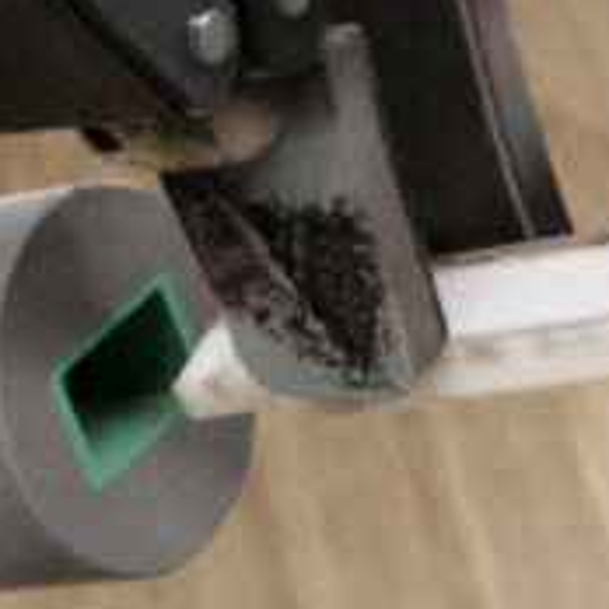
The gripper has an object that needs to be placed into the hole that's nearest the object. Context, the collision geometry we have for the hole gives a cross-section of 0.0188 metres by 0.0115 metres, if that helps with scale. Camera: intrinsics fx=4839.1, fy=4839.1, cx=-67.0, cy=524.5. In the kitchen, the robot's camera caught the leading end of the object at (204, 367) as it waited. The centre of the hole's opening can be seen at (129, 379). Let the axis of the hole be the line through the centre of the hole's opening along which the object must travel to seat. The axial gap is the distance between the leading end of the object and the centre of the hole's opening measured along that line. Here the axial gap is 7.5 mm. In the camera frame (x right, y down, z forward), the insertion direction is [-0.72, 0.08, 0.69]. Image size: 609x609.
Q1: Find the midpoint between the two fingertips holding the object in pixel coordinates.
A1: (419, 360)
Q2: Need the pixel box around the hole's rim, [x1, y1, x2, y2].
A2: [56, 286, 200, 473]
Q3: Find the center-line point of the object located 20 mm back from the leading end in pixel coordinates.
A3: (361, 344)
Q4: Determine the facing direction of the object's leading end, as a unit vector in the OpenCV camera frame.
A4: [-0.73, 0.09, 0.68]
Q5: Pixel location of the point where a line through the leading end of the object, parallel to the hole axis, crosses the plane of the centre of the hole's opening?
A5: (148, 374)
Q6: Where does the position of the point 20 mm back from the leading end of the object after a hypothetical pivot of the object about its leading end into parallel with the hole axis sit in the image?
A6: (360, 346)
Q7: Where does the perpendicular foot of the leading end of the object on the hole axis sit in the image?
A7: (186, 371)
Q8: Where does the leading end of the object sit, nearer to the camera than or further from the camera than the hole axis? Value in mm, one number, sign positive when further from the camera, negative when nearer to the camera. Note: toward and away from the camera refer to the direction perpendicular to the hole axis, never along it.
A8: 2.9
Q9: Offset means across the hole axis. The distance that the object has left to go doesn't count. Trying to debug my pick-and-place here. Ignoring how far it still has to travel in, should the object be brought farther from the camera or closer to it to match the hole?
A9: Closer
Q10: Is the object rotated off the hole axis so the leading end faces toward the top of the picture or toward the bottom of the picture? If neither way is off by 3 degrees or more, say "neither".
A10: neither
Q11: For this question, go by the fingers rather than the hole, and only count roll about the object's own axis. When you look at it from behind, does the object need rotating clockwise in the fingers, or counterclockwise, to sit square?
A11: clockwise
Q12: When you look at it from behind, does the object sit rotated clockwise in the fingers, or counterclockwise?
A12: counterclockwise
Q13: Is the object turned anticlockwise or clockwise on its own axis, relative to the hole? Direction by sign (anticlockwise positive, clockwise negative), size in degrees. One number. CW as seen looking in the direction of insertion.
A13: 15
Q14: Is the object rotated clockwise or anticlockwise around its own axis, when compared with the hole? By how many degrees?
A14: Anticlockwise, 15 degrees
